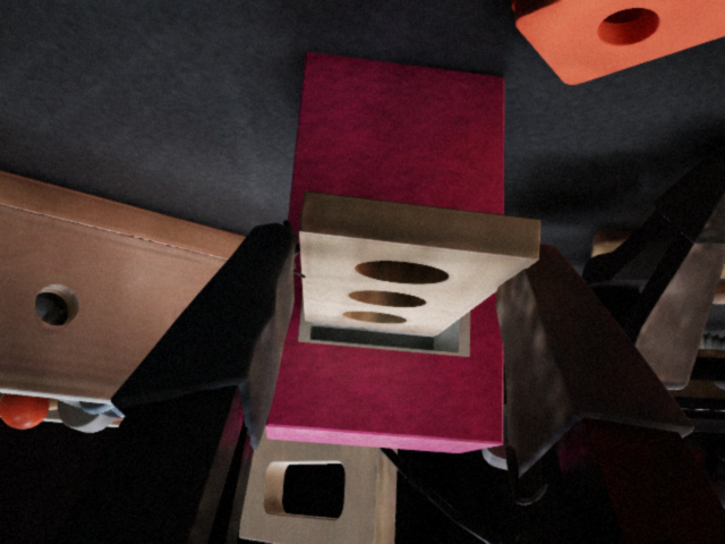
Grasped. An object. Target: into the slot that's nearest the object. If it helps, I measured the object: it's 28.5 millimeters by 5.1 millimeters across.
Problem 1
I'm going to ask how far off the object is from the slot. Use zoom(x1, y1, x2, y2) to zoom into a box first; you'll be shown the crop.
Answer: zoom(160, 90, 520, 450)
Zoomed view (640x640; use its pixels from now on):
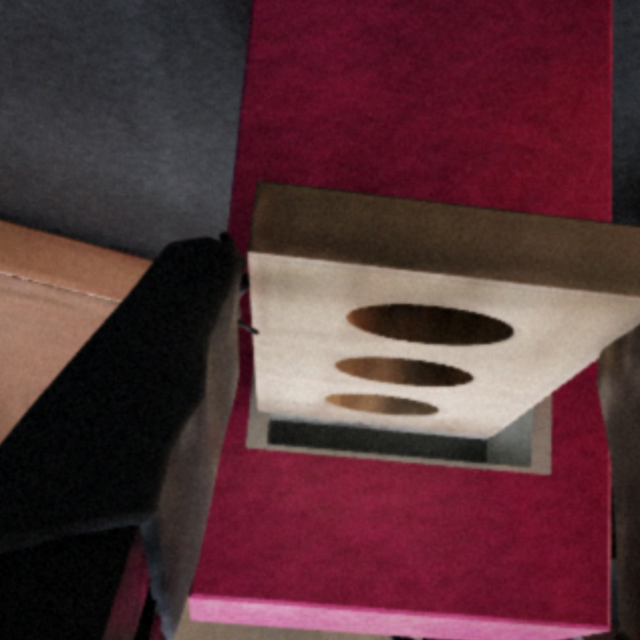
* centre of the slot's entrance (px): [402, 419]

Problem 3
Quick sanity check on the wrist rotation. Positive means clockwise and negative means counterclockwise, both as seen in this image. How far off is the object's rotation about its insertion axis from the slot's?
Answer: 2°

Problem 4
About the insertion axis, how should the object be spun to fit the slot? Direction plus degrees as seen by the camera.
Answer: CCW 2°
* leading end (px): [377, 403]
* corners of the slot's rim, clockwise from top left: [273, 371], [532, 396], [531, 467], [266, 444]
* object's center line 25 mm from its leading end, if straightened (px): [410, 345]

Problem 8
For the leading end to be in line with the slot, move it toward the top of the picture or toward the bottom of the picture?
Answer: down

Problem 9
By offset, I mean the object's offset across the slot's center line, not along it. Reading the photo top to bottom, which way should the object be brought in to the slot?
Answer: Toward the bottom

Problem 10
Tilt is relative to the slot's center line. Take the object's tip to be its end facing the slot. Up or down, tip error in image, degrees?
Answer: Up 5°
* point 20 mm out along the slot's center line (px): [431, 377]
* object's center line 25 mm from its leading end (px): [397, 364]
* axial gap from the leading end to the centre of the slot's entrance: 1.9 mm

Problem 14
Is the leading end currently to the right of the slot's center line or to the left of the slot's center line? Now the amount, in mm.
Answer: 3.4 mm left
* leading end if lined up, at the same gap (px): [404, 416]

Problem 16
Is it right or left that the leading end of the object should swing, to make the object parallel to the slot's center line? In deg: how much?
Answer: 3 deg left
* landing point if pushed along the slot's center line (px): [374, 407]
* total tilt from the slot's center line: 5 deg
